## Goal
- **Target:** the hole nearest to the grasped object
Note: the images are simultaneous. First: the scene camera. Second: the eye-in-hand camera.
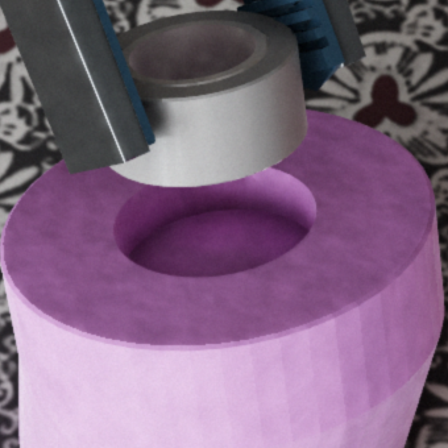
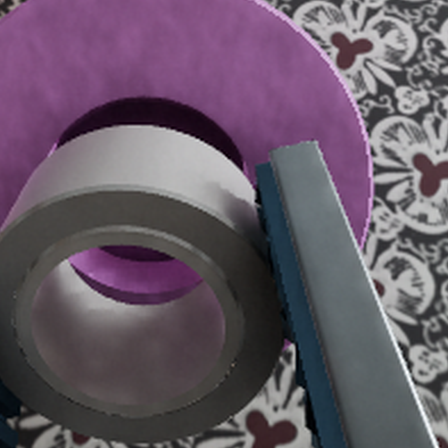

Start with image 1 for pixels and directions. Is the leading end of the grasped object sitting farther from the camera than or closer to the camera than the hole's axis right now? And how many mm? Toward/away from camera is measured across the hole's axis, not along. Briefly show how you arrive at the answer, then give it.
Image 1: leading end at [205, 140], hole at [214, 218]
Image 2: leading end at [139, 240], hole at [145, 198]
Let g be the gap along the axis, d the offset away from image 1's camera, and s the offset to the right in image 1
s ≈ 0.4 mm
In image 1 it looks 15.3 mm out along the axis: 0.84 g + 0.55 d = 15.3
In image 2 it looks 6.5 mm out along the axis: 0.42 g + 0.89 d - 0.17 s = 6.5
Solving: g = 19.4 mm, d = -1.8 mm
Final answer: Closer, 1.8 mm
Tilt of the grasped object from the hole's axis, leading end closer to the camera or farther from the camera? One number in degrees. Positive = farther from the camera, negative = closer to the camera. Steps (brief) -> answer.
If it were straight, the grasped object would be seen about 59° from end-on
It's seen about 64° from end-on
Its tail end leans 64 - 59 = 5° farther from the camera, so its leading end points closer to the camera
Final answer: -5
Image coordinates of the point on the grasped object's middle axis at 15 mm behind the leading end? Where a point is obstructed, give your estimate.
[195, 69]
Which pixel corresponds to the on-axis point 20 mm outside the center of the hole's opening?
[201, 132]
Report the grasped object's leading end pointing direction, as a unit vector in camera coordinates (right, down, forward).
[0.17, 0.86, 0.48]
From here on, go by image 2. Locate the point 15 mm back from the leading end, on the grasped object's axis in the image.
[129, 307]
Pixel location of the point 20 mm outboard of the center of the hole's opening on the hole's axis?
[138, 253]
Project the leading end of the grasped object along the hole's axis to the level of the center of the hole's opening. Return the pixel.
[145, 189]
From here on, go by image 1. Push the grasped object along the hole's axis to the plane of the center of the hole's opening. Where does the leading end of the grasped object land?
[217, 223]
